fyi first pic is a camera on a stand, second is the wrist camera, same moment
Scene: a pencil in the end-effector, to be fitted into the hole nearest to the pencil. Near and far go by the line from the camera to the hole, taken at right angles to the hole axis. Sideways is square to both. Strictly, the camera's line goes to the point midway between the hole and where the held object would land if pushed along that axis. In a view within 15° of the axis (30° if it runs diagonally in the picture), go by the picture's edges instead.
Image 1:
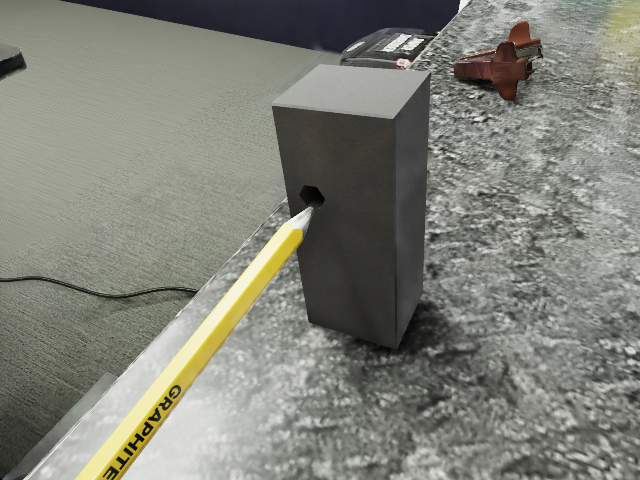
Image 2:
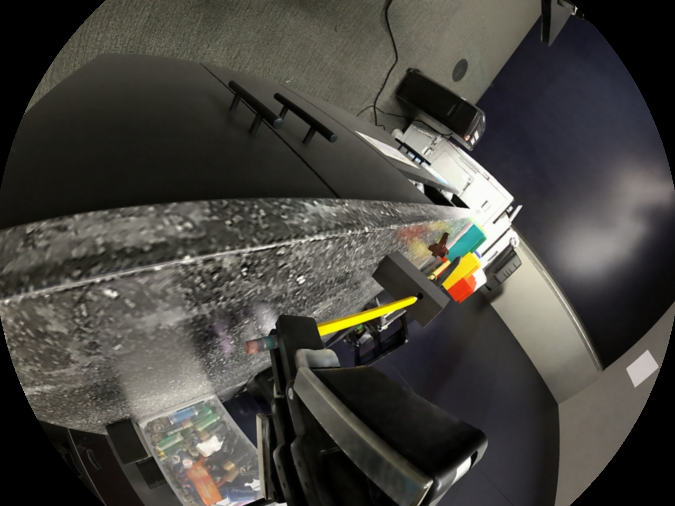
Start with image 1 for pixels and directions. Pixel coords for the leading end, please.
(312, 208)

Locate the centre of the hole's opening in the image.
(312, 197)

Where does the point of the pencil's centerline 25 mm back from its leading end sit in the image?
(263, 269)

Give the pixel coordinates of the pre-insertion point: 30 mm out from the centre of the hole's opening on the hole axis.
(258, 259)

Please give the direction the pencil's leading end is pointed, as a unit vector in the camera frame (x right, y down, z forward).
[0.50, -0.68, 0.53]

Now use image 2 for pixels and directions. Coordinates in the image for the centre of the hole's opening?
(419, 296)

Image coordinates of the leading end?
(416, 298)

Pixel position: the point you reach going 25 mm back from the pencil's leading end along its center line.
(406, 302)

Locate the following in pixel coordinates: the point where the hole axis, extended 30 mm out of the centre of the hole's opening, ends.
(408, 305)

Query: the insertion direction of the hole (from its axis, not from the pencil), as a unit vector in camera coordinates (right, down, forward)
[0.64, -0.16, 0.75]

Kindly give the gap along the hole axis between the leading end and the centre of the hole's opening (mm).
4.2 mm

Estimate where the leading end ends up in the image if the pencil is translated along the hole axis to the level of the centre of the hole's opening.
(418, 296)

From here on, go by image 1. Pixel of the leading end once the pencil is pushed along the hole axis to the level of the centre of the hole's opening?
(318, 200)

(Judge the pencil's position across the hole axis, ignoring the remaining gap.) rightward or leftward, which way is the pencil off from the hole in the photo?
rightward

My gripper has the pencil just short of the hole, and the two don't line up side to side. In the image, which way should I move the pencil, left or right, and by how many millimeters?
Left, 2.1 mm

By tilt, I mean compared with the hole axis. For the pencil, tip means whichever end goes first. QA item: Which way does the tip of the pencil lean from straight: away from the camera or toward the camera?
The tip leans 10° toward the camera.

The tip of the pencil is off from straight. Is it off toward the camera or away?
toward
